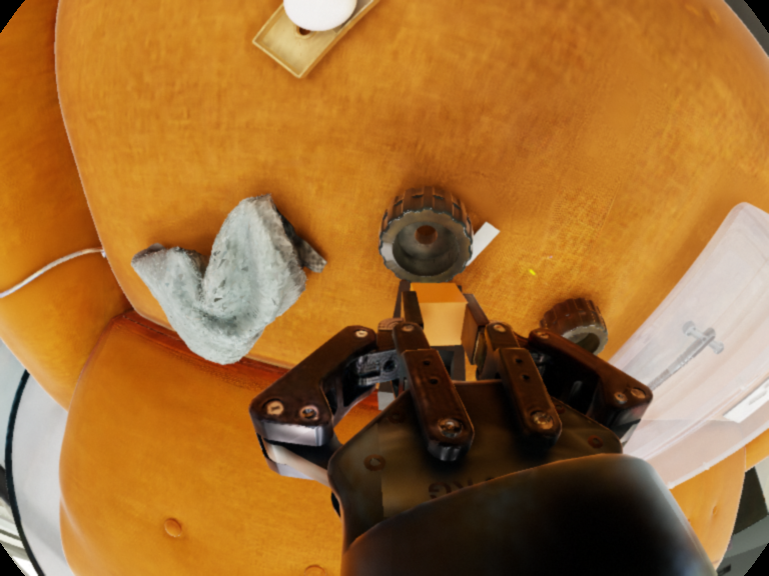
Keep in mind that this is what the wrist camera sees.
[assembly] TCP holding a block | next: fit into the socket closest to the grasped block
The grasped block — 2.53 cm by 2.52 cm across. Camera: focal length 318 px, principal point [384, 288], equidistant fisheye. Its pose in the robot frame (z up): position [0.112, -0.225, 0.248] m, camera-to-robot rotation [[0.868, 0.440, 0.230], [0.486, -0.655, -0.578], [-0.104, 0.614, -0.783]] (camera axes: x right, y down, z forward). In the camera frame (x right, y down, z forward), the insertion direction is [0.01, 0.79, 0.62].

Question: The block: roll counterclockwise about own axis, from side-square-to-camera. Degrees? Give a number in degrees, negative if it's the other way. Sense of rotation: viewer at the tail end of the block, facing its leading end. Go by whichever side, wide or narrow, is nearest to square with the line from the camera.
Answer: 15
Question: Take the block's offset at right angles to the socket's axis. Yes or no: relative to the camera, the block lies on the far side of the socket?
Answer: Yes
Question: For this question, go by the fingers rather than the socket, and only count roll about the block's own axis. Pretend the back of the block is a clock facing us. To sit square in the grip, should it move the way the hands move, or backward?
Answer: It should move the way the hands move, 4°.
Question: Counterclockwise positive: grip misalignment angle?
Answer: +4°
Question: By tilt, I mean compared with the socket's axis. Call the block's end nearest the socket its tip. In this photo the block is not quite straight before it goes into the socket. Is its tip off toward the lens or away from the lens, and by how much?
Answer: Toward the lens, 15°
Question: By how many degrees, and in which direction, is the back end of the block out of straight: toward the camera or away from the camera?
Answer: 15°, away from the camera
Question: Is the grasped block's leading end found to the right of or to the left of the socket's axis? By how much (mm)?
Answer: left, 0.7 mm
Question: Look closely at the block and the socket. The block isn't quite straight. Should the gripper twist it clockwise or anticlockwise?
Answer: clockwise
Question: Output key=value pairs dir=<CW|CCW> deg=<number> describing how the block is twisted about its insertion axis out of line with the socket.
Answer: dir=CCW deg=13
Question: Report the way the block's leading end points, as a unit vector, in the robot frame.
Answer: [0.47, -0.84, 0.26]
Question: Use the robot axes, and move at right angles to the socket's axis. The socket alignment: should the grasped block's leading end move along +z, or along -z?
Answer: +z
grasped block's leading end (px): [433, 333]
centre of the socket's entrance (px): [429, 367]
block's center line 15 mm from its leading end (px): [436, 309]
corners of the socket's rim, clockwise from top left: [407, 347], [454, 351], [453, 389], [402, 385]
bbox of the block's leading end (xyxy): [407, 322, 461, 346]
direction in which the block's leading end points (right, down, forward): [-0.03, 0.92, 0.39]
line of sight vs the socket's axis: 38°
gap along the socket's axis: 23.1 mm
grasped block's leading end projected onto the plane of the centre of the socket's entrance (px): [429, 359]
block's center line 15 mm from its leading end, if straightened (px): [435, 313]
